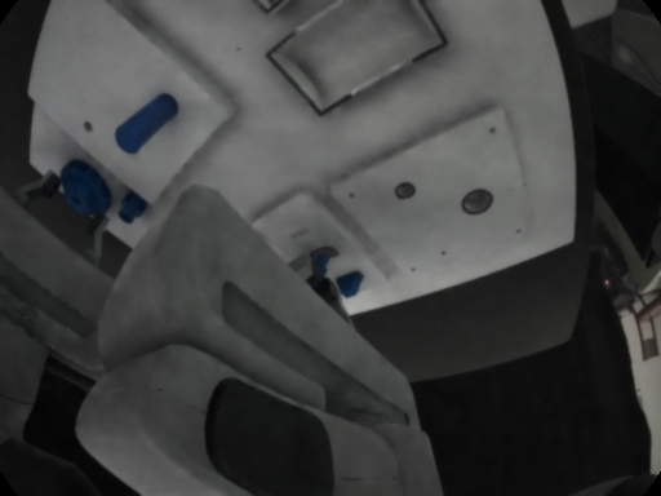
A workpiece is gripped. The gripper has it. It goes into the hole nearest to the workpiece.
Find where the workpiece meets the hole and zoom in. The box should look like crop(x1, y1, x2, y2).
crop(250, 170, 380, 300)
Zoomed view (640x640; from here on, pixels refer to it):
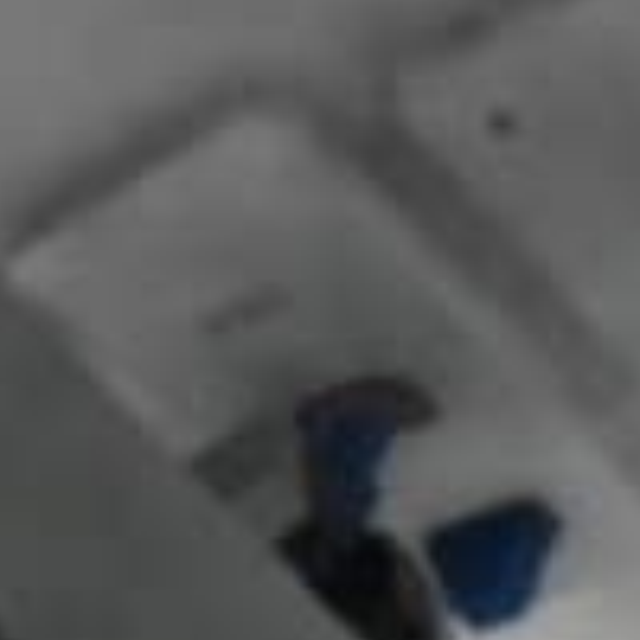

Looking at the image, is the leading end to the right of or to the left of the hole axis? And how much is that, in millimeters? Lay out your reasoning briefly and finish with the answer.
Leading end at (345, 436), hole at (362, 415)
Gap along the axis ≈ 2.6 mm
Pushed straight in, it lands at (346, 423)
Its miss has a component of 14.0 px to the left
Scale that way ≈ 6.43 px/mm
Offset = 14.0 / 6.43 = 2.2 mm
Answer: Left, 2.2 mm

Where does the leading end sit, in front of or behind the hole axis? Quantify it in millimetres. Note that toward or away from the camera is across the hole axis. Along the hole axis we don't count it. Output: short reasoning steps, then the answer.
Leading end at (345, 436), hole at (362, 415)
Gap along the axis ≈ 2.6 mm
Pushed straight in, it lands at (346, 423)
Its miss has a component of 10.0 px away from the viewer
Scale that way ≈ 3.93 px/mm
Offset = 10.0 / 3.93 = 2.5 mm
Answer: Behind, 2.5 mm

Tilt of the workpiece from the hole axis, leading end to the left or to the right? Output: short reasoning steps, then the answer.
Leading end at (345, 436)
10 mm back along its center line: (321, 486)
If it were straight, that would be at (337, 489)
The difference has a component of 16.3 px to the left
At about 6.63 px/mm, that's 16.3 / 6.63 = 2.5 mm
Its tail end leans asin(2.5 / 10) = 14° that way, so its leading end points to the right
Answer: Right
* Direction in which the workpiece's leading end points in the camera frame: [0.33, -0.73, 0.60]
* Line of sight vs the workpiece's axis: 56°
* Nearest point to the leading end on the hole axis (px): (360, 428)
